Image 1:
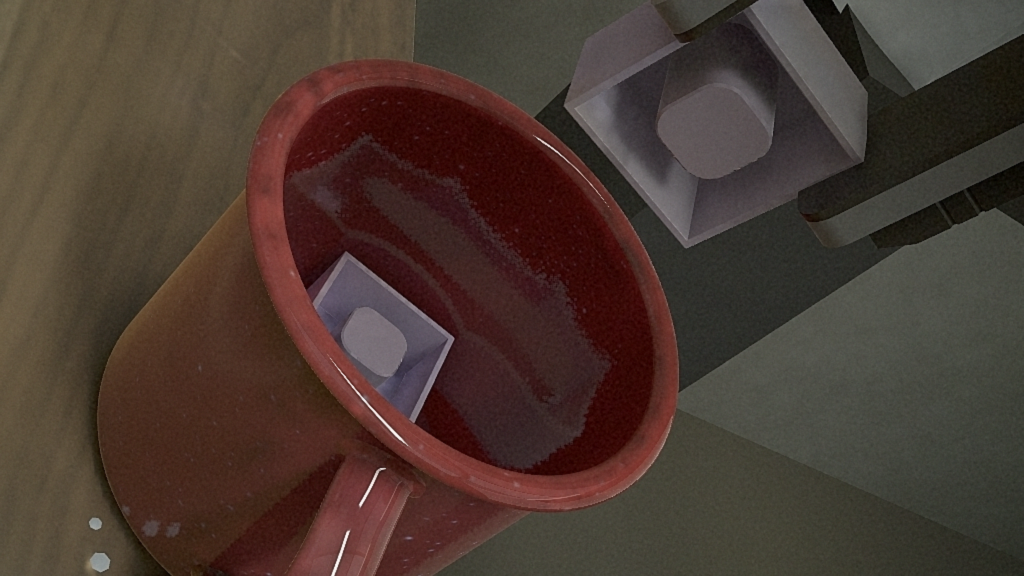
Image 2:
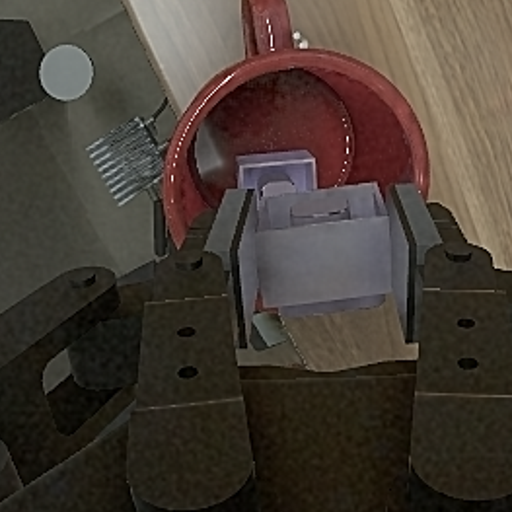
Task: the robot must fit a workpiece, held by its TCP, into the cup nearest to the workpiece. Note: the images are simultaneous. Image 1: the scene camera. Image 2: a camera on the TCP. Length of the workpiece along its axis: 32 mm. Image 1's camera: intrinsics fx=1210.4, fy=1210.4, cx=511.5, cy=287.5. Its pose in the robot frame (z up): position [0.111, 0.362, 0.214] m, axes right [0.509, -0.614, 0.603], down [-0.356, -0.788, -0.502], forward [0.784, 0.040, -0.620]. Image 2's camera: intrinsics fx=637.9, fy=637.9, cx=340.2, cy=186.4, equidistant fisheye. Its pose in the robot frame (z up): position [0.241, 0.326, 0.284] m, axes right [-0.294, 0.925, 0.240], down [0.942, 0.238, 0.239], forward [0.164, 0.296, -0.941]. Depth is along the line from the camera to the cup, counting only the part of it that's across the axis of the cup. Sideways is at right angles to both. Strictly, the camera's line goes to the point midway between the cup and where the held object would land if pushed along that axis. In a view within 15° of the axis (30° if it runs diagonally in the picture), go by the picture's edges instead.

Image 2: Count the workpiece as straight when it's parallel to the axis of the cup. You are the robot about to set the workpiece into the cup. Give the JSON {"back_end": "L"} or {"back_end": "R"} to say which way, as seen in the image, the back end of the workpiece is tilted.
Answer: {"back_end": "L"}
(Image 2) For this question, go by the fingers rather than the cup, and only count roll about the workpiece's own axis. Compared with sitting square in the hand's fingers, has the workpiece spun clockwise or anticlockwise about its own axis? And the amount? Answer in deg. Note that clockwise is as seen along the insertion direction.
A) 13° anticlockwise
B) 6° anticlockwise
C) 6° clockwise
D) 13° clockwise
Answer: B
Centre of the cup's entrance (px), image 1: (489, 262)
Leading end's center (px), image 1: (635, 144)
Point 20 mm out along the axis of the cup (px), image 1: (560, 201)
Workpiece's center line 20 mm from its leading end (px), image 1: (741, 87)
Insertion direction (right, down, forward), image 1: [-0.60, 0.50, 0.62]
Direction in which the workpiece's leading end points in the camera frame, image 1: [-0.74, 0.36, 0.56]
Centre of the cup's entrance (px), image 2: (302, 188)
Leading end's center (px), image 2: (323, 222)
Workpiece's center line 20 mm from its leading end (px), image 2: (324, 246)
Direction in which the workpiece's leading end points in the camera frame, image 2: [-0.04, -0.25, 0.97]
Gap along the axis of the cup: 37.6 mm
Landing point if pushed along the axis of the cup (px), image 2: (299, 189)
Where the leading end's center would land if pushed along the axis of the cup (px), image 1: (494, 265)
